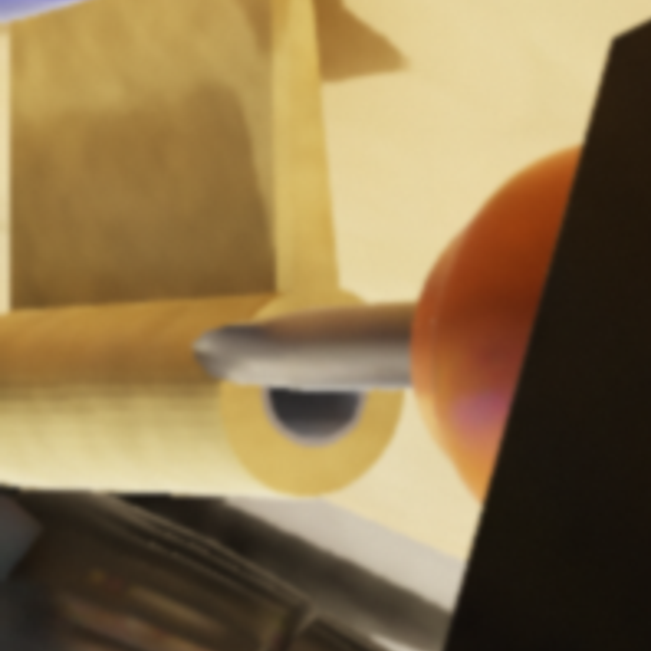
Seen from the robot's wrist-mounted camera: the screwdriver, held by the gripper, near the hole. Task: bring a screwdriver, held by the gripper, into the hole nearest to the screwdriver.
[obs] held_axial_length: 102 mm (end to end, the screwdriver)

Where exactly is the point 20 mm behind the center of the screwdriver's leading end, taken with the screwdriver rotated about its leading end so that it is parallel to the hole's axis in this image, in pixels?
(348, 343)
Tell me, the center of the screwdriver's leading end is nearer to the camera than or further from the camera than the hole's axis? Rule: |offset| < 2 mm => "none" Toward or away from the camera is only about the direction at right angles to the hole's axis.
nearer
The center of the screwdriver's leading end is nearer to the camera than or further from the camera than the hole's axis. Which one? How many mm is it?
9.8 mm nearer
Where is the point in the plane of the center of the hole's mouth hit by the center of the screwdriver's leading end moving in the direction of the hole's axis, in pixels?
(195, 349)
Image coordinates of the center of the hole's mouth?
(315, 390)
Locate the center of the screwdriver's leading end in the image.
(197, 349)
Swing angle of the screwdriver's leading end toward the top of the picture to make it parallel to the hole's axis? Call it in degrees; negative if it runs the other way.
-0.9
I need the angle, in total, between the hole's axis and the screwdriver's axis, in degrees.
0.9
